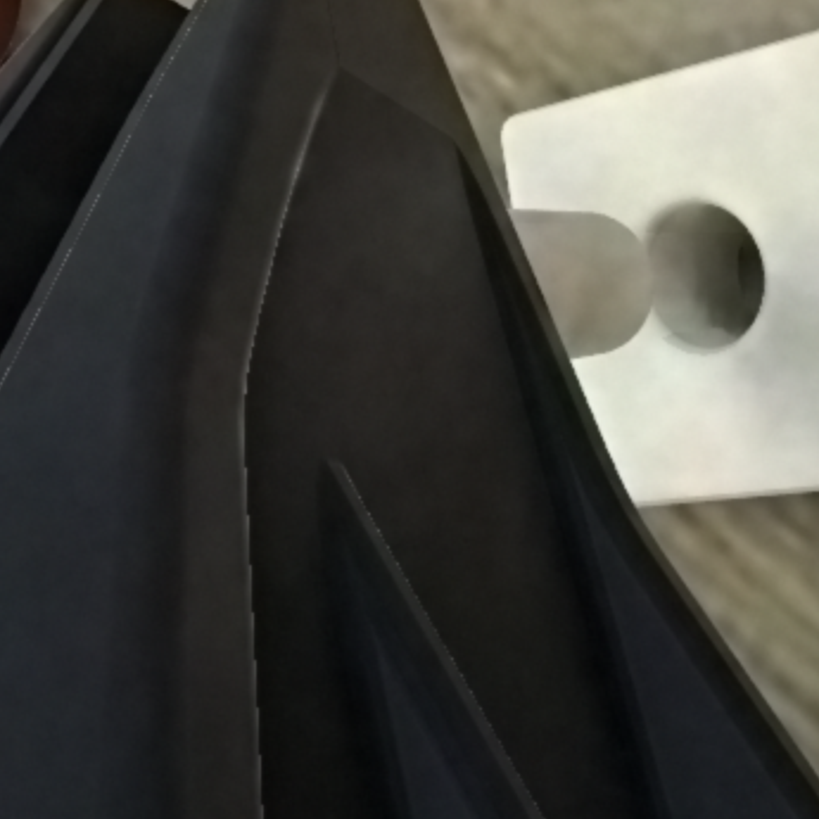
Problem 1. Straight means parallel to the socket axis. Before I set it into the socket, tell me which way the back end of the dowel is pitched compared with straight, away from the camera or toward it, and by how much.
Toward the camera by 17°

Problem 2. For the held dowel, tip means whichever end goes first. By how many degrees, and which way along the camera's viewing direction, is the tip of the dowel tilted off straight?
17° away from the camera

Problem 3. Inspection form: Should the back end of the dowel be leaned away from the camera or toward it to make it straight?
The back end should be leaned 17° away from the camera.
